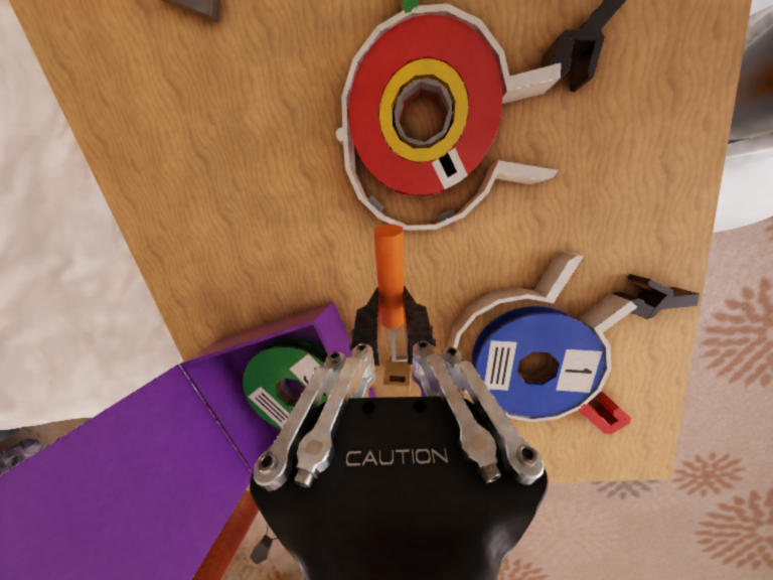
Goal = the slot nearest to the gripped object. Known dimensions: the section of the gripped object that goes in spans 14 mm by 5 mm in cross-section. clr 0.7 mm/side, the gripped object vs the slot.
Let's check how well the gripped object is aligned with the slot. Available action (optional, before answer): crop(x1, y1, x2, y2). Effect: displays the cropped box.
crop(350, 300, 460, 410)
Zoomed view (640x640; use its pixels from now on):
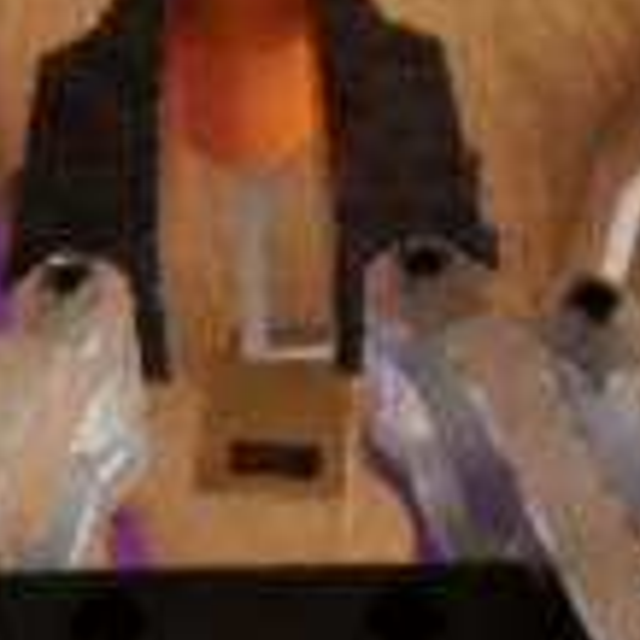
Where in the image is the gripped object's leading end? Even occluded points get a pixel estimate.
(286, 345)
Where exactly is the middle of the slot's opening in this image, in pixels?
(273, 460)
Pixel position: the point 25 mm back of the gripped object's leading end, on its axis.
(284, 241)
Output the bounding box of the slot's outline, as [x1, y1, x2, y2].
[225, 440, 321, 480]
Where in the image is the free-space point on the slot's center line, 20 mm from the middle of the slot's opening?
(269, 384)
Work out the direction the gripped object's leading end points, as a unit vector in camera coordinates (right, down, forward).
[0.05, 0.79, 0.62]
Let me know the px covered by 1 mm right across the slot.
6.1
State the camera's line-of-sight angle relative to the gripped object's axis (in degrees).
35.4
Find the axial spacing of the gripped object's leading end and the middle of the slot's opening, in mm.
26
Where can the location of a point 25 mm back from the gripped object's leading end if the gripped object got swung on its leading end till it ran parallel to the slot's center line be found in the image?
(282, 235)
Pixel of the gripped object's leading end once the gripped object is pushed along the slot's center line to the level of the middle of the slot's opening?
(290, 444)
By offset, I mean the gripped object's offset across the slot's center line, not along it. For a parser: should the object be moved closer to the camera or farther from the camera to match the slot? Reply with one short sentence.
It should be moved closer to the camera.
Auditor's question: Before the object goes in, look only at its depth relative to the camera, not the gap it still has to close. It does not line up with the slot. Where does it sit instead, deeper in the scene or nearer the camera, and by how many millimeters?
Deeper in the scene, 3 mm
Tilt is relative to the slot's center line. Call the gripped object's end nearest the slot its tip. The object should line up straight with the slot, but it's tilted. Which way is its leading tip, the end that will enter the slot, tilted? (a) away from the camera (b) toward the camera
a
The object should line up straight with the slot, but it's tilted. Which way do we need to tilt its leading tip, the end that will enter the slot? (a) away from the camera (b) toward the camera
b
